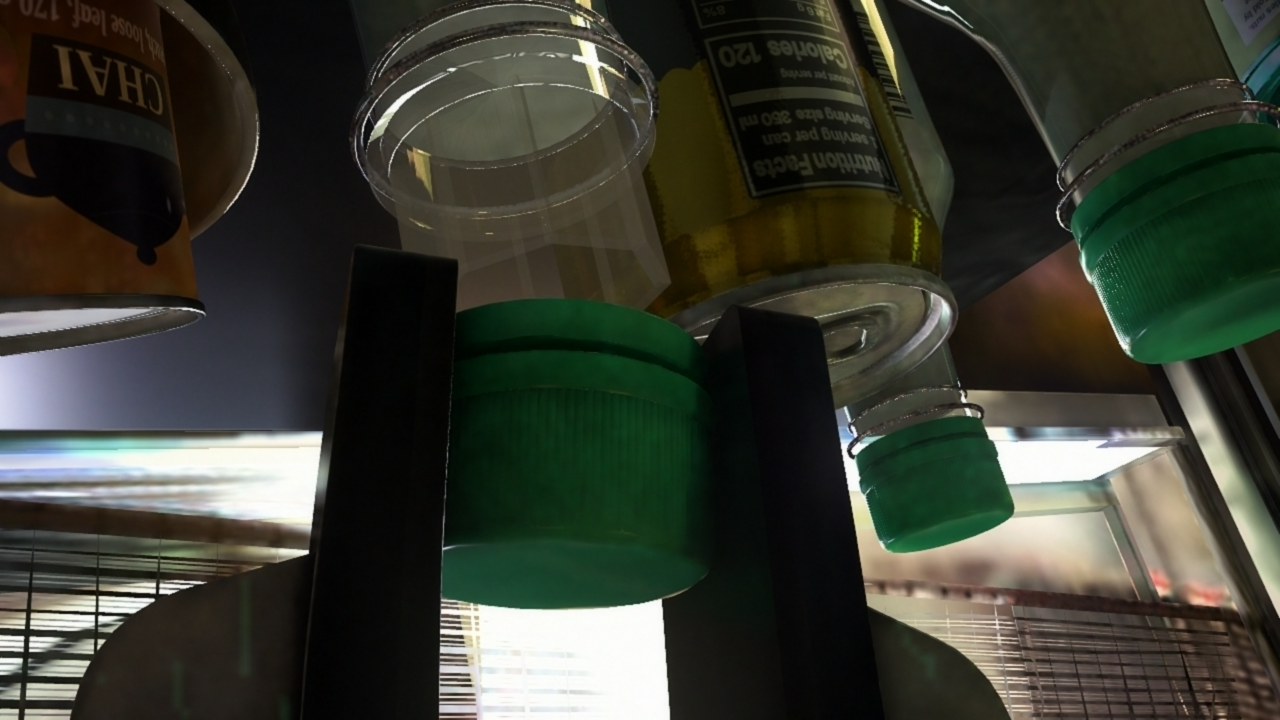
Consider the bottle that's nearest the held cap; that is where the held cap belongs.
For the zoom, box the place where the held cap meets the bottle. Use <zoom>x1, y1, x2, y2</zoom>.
<zoom>240, 80, 790, 630</zoom>
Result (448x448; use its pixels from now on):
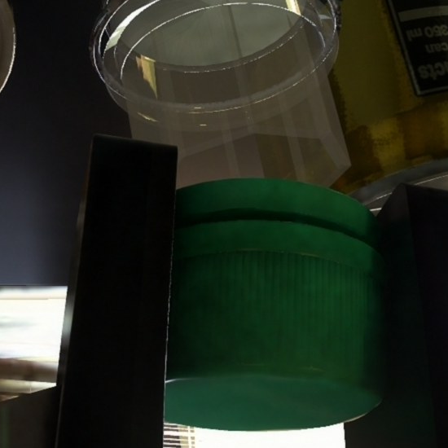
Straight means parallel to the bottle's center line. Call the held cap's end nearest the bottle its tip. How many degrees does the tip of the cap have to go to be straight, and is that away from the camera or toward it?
2°, toward the camera
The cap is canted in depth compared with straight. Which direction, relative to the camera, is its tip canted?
Away from the camera
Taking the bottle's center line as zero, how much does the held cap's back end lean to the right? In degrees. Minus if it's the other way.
-12
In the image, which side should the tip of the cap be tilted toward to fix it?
Left
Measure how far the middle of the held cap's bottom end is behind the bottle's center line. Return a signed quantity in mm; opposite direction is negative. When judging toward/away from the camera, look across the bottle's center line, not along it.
5.5
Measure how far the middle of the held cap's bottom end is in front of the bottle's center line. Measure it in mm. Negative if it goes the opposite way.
-5.5
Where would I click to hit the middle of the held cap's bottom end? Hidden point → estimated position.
[259, 232]
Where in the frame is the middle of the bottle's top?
[249, 180]
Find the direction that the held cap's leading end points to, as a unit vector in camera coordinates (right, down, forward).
[-0.01, -0.91, 0.42]
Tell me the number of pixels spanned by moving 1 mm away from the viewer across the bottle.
4.5
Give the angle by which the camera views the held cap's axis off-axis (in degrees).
66
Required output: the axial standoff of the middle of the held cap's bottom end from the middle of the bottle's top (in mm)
3.4
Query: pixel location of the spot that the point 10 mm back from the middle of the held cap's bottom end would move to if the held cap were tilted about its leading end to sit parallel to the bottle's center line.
[279, 323]
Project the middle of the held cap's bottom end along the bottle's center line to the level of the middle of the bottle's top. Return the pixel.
[253, 203]
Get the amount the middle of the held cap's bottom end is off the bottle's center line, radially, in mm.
5.5
